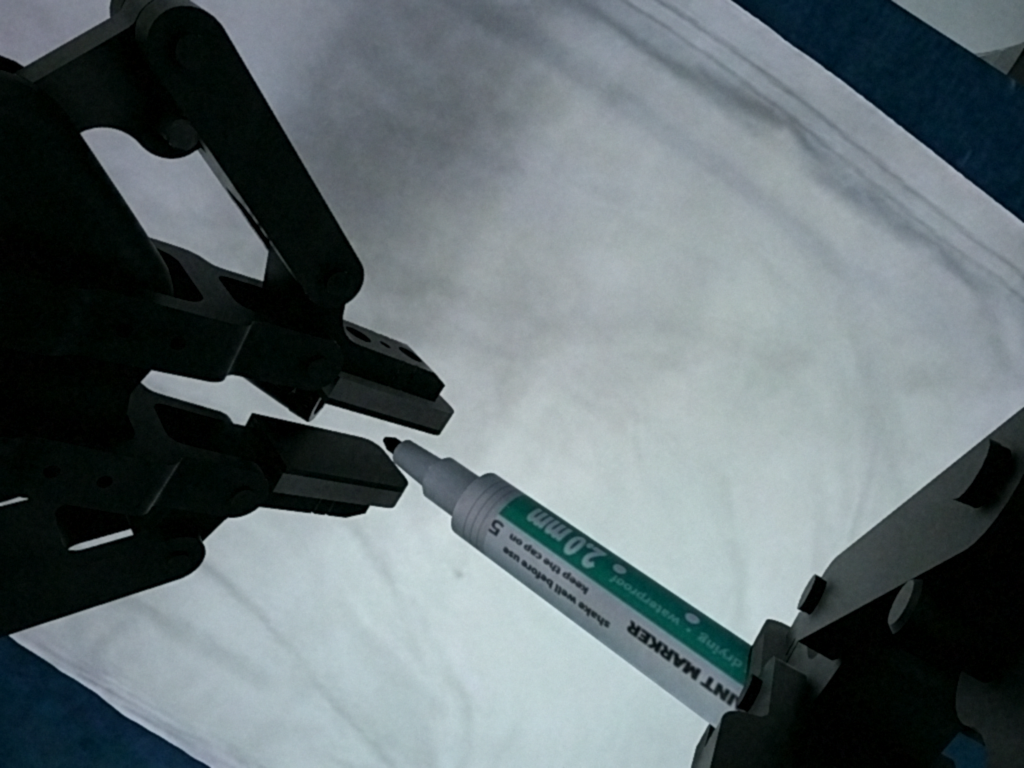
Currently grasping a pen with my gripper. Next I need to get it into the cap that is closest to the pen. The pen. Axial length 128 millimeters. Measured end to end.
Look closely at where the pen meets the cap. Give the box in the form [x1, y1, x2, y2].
[310, 350, 500, 540]
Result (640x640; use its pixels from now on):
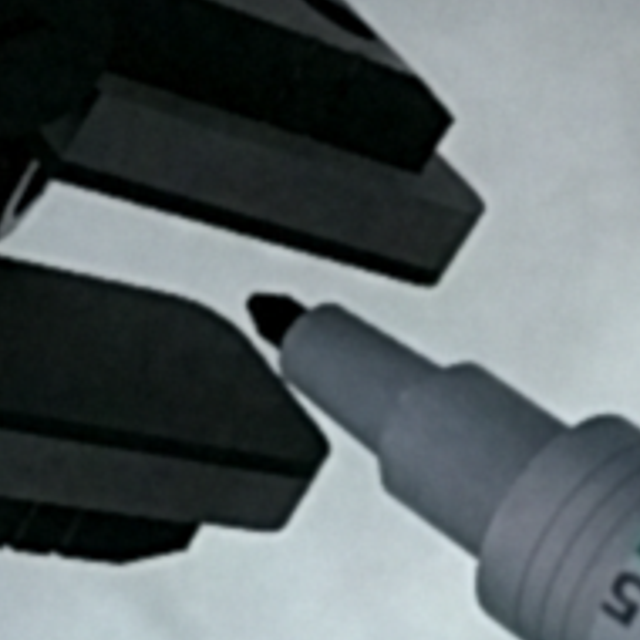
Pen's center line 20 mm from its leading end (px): x=441, y=433
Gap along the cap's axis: 18.1 mm
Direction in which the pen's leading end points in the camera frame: [-0.75, -0.44, 0.50]
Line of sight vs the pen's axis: 54°
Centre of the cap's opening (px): x=57, y=151
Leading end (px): x=252, y=300

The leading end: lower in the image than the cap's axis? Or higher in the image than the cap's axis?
Lower

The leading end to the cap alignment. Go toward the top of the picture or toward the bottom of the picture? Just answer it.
Up

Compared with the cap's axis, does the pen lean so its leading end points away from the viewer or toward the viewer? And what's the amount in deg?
33° away

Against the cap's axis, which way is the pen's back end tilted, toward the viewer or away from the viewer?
Toward
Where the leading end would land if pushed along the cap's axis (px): x=44, y=171
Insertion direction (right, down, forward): [-0.84, -0.53, -0.06]
